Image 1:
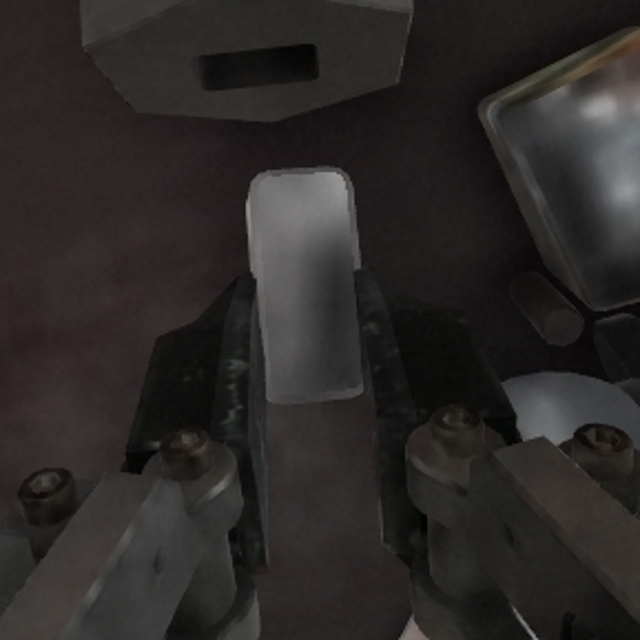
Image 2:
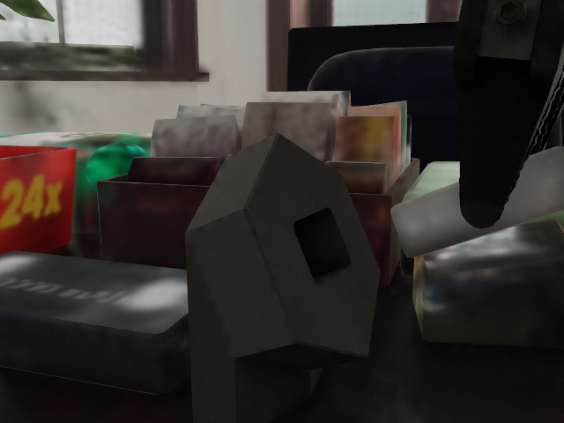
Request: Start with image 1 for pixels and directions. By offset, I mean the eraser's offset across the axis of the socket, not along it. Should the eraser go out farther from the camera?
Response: No
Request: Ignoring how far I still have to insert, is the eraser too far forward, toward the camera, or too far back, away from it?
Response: It's too far back.
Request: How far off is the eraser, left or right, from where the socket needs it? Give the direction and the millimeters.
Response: 5.8 mm right
